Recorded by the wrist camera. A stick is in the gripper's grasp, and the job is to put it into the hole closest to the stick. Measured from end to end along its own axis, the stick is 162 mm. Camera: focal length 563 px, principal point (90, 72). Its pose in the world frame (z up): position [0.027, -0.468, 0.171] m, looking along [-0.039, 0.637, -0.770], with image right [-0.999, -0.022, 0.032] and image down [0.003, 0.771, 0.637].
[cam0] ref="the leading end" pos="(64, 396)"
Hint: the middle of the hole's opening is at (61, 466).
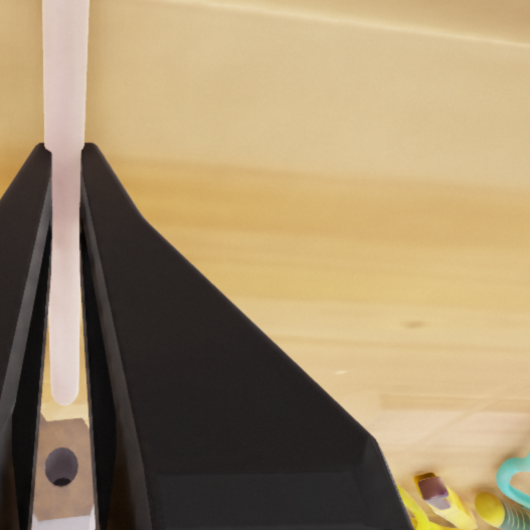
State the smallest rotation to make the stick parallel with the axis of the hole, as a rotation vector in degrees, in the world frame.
[-7, 0, 1]
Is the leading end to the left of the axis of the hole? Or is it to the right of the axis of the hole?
Right
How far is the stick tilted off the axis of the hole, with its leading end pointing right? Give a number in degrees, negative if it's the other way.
-1
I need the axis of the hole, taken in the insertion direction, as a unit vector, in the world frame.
[0.00, 1.00, 0.00]
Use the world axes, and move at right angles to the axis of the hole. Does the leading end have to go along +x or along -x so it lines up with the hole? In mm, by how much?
1.0 mm +x
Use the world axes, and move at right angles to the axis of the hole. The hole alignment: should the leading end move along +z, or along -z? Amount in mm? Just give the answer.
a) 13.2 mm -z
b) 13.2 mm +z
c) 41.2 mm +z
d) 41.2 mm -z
b
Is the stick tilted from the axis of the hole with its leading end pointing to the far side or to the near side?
Near side
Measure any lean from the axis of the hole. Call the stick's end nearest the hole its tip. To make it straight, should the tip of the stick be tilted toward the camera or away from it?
The tip should be tilted 7° away from the camera.
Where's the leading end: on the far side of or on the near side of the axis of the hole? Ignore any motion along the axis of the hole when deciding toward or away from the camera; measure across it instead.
Far side
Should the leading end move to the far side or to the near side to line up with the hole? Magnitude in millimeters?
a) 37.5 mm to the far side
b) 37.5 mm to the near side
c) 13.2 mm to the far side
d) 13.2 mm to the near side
d
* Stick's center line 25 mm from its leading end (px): (65, 346)
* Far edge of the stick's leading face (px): (64, 385)
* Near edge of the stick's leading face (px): (65, 408)
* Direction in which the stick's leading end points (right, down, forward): [-0.03, 0.84, 0.54]
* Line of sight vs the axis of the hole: 15°
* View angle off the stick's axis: 27°
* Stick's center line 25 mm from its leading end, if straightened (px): (64, 357)
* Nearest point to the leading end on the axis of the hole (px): (60, 450)
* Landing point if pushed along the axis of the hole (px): (65, 414)
